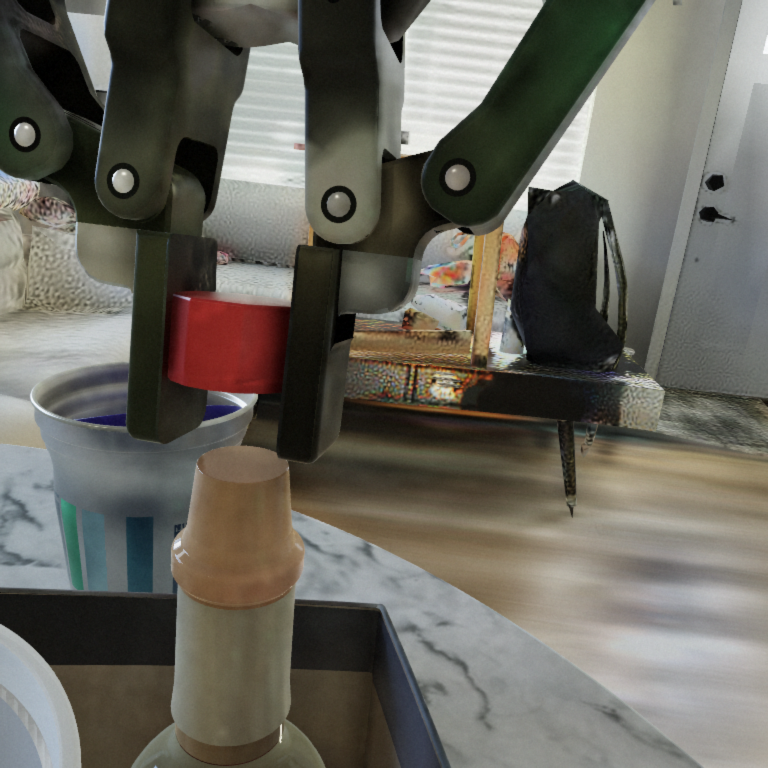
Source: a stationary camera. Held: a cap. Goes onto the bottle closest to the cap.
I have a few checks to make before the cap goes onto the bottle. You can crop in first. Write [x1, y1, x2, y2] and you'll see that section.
[50, 170, 400, 520]
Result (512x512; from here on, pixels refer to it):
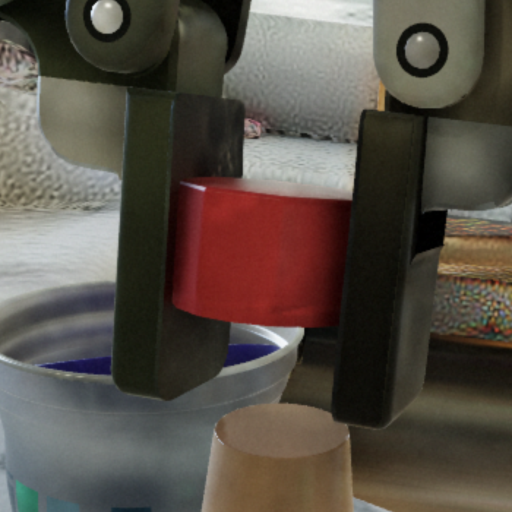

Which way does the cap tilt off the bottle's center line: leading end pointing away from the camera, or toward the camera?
toward

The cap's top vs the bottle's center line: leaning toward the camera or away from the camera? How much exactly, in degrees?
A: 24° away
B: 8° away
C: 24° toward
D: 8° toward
B

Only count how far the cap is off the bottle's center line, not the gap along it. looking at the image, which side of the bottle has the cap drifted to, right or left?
left

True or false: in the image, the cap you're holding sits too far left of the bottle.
True

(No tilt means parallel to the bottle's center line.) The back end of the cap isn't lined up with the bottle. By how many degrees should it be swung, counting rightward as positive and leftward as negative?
-2°

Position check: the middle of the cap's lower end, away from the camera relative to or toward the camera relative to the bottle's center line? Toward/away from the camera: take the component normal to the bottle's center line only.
toward

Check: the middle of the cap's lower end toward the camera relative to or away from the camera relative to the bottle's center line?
toward

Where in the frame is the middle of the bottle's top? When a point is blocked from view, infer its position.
x=282, y=428

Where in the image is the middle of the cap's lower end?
x=269, y=307

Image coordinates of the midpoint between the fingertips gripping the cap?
x=271, y=392

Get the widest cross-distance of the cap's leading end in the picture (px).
191 px

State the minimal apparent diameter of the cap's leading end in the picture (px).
35 px

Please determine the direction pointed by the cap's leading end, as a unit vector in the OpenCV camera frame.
[-0.12, 0.98, 0.17]

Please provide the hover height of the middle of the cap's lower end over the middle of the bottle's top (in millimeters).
17.3 mm

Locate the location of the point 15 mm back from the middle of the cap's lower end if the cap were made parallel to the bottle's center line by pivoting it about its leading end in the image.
x=274, y=190

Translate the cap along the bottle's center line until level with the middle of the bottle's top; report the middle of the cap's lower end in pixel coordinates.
x=263, y=434

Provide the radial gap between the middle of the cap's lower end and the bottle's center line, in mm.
3.1 mm
